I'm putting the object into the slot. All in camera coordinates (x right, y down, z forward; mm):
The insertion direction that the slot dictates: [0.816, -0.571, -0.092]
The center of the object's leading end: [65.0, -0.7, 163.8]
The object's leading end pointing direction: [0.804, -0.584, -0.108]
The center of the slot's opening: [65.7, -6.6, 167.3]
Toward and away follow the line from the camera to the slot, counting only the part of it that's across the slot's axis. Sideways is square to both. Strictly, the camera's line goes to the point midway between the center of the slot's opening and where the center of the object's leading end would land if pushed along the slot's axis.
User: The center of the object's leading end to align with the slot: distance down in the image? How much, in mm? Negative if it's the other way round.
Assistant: -5.2

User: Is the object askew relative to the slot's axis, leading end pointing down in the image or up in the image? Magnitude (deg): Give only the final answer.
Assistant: 1° up

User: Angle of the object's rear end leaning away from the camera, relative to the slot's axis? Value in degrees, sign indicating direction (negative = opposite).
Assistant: 1

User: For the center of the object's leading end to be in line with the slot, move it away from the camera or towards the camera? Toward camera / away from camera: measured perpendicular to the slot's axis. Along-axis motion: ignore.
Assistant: Away
